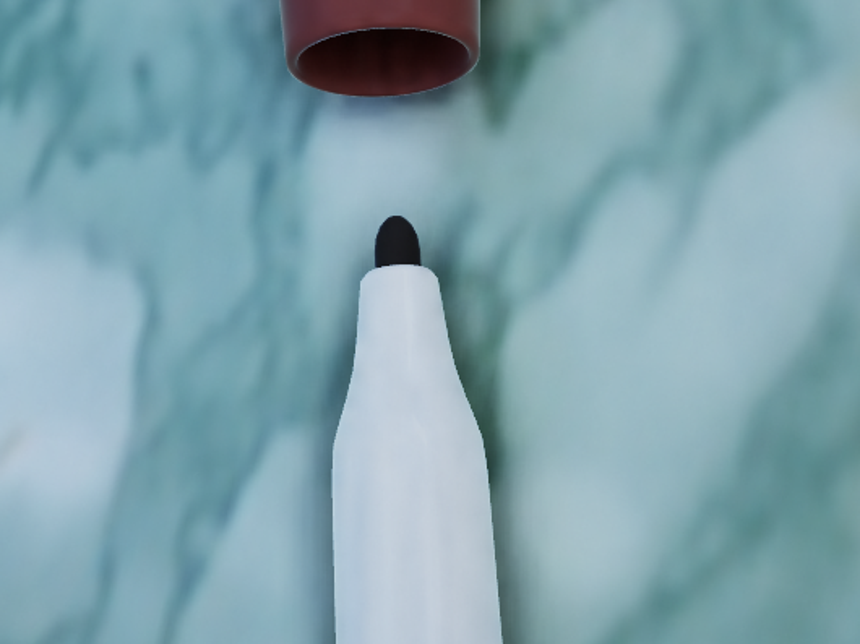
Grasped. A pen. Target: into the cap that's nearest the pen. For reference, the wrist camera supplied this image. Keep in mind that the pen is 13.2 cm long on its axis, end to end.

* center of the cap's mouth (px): (383, 63)
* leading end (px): (395, 215)
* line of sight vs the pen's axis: 72 degrees
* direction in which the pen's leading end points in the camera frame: [-0.06, -0.96, 0.26]
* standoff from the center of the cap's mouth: 8 mm
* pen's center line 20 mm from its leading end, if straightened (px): (415, 584)
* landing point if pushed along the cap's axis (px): (388, 77)
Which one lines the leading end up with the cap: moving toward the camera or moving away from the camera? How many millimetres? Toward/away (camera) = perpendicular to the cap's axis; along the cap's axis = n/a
toward, 2 mm
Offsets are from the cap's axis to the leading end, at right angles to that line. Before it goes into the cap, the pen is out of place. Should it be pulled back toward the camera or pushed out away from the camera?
Pulled back
